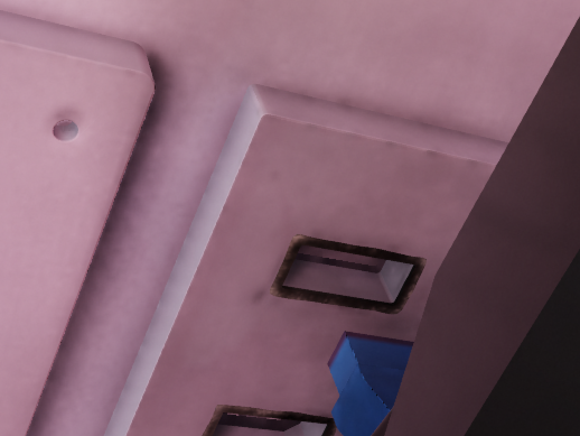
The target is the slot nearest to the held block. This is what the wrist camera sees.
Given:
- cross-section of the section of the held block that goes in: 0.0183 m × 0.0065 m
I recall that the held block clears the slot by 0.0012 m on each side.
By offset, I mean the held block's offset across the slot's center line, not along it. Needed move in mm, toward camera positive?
2.0 mm

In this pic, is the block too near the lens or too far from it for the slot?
Too far

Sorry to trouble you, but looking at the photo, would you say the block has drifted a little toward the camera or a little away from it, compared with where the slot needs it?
away
